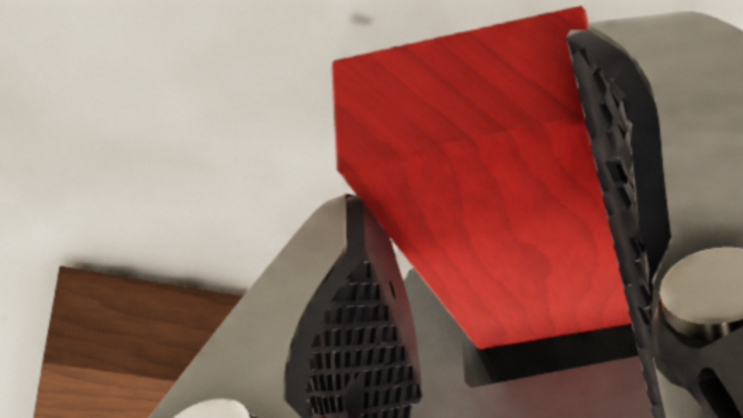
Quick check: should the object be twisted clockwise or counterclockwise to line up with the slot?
counterclockwise
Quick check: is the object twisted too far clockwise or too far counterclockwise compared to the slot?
clockwise
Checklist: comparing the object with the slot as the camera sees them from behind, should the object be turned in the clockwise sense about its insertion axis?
No
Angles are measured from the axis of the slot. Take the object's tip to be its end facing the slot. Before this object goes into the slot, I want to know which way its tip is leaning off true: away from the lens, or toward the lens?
Away from the lens
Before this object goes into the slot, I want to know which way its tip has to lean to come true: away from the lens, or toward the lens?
Toward the lens
